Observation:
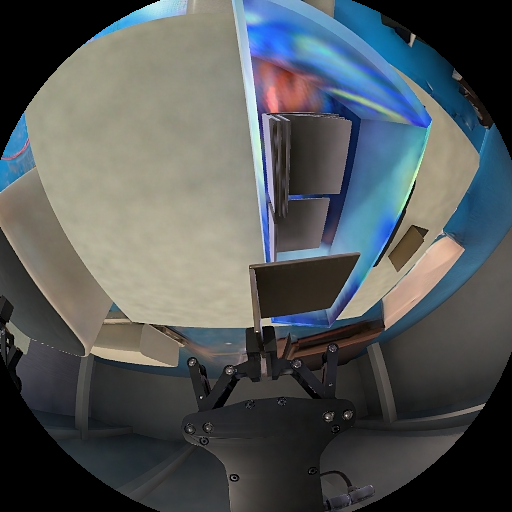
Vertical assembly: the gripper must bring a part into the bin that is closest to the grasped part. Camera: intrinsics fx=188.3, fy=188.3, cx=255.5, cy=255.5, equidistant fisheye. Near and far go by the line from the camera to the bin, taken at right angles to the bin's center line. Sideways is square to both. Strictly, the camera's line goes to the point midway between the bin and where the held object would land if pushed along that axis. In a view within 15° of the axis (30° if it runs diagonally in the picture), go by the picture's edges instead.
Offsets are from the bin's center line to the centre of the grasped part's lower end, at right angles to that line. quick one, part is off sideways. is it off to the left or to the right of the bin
to the left
